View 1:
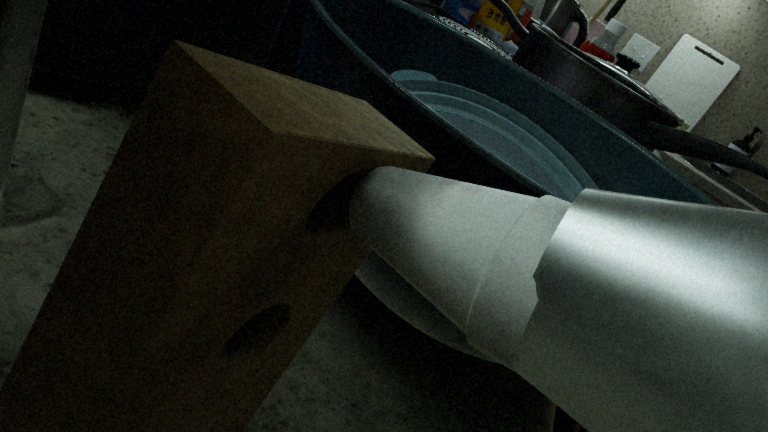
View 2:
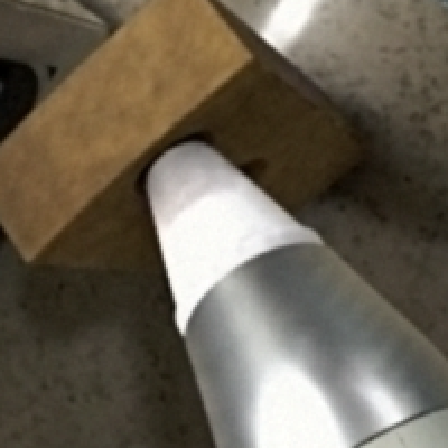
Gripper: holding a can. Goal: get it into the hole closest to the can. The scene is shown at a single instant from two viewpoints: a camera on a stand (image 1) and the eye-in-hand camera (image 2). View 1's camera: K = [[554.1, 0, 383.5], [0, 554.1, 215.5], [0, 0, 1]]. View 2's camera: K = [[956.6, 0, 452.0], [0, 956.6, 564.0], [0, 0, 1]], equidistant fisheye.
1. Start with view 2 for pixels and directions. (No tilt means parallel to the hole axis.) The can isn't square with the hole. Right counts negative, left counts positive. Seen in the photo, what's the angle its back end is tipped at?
4°
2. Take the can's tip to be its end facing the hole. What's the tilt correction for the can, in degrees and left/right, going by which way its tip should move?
4° left
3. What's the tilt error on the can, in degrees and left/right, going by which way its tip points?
4° right
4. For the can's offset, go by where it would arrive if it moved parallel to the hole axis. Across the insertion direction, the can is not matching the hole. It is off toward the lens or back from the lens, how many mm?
Toward the lens, 5 mm.
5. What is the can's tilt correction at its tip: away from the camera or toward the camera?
The tip needs 16° toward the camera.
